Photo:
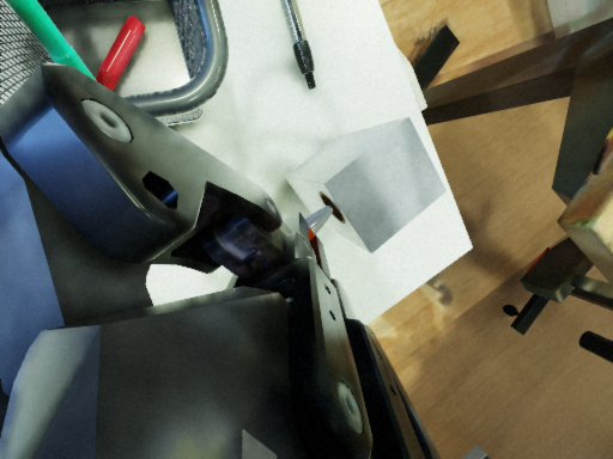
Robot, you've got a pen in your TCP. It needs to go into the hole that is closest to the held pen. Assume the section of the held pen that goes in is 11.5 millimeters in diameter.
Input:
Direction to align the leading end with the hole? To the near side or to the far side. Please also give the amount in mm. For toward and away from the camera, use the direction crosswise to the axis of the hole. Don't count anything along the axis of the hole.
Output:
Unclear from this view: probably between 9.0 mm to the near side and 3.0 mm to the far side. I'd look again from closer, or from another side.
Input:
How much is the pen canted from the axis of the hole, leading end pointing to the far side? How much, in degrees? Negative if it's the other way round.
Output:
9
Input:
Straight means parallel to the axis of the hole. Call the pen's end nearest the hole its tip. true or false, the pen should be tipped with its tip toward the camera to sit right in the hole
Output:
true
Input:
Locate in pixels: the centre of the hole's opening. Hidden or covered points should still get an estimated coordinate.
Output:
[331, 207]
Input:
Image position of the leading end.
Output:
[330, 208]
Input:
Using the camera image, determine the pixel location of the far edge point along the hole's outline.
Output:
[329, 209]
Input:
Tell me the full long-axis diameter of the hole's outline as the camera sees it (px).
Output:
34 px
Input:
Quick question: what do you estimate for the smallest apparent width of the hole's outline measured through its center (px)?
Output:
7 px
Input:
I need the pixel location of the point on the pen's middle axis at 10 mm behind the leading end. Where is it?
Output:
[316, 221]
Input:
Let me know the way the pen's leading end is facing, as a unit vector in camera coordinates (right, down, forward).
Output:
[0.72, -0.65, 0.25]
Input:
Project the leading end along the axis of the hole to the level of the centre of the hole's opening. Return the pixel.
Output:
[331, 207]
